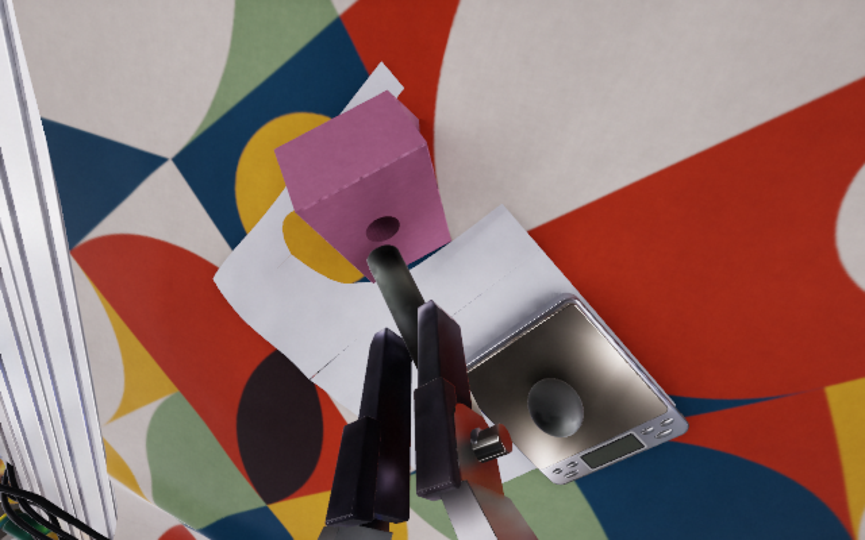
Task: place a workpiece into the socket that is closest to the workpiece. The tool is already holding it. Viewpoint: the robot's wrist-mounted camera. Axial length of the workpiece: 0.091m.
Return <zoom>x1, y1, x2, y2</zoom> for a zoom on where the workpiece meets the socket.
<zoom>290, 210, 470, 390</zoom>
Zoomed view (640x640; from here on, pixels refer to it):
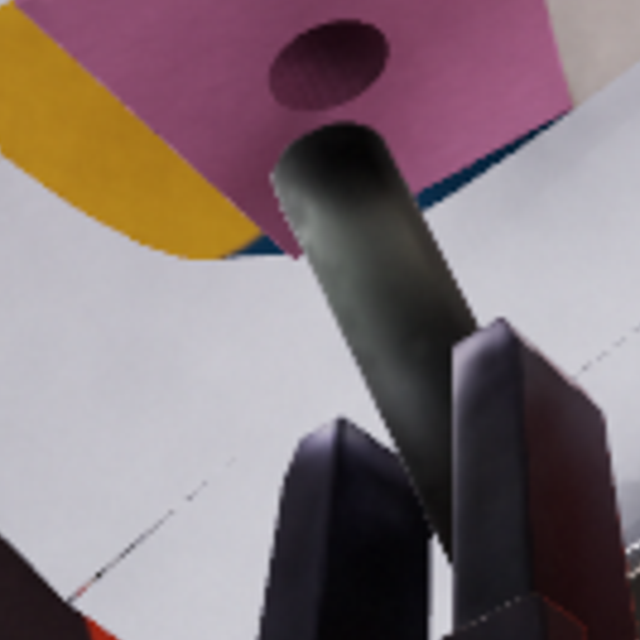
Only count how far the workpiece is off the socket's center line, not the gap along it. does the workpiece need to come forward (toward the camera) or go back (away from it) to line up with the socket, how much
forward, 3.2 mm
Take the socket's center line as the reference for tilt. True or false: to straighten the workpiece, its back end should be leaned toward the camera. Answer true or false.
true
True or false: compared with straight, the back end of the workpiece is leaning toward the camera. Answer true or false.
false
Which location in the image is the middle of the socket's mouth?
(329, 67)
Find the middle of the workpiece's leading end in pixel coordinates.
(315, 136)
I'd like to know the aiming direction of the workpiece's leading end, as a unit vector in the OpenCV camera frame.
[-0.46, -0.86, 0.24]
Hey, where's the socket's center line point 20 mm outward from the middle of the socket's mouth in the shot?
(390, 187)
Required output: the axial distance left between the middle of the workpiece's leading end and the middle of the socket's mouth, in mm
6.5
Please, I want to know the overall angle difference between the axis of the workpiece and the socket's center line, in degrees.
12
